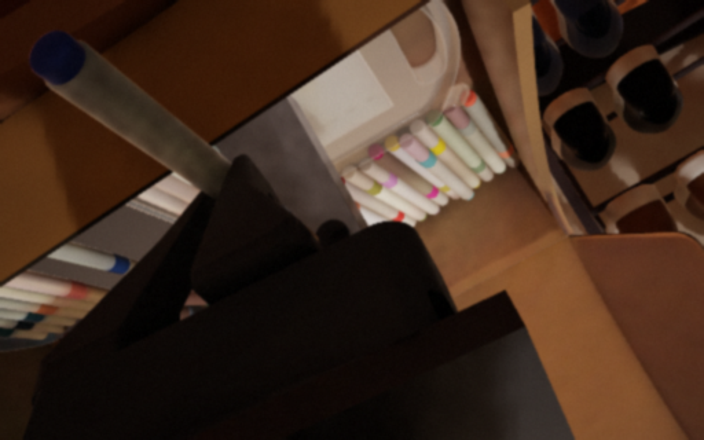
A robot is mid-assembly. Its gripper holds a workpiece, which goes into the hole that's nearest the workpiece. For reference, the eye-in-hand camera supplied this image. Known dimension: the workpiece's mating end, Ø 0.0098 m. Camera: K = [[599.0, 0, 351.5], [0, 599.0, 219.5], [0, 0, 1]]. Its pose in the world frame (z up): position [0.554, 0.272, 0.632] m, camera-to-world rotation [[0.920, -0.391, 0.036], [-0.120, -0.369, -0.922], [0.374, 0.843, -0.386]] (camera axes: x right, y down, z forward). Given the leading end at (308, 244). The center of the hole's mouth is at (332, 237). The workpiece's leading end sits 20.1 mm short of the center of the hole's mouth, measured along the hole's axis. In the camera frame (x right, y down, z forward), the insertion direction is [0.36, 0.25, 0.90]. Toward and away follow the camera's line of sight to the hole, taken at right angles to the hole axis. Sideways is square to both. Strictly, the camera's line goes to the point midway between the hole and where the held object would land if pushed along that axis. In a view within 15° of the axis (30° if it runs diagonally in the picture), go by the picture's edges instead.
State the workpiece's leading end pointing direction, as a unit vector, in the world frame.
[0.18, -0.98, 0.02]
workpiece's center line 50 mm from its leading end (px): (246, 198)

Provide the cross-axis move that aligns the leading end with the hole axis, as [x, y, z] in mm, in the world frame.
[3.8, 1.0, -6.3]
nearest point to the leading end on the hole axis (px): (311, 225)

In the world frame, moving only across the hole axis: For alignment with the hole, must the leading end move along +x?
yes
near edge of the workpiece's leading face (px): (318, 250)

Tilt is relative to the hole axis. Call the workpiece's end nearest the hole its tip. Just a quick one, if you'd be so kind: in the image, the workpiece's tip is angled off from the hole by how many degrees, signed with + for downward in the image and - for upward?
+4°

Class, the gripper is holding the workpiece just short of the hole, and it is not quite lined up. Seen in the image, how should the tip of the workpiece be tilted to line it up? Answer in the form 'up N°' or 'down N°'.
up 4°
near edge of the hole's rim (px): (347, 245)
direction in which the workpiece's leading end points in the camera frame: [0.29, 0.31, 0.91]
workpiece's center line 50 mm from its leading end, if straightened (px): (235, 208)
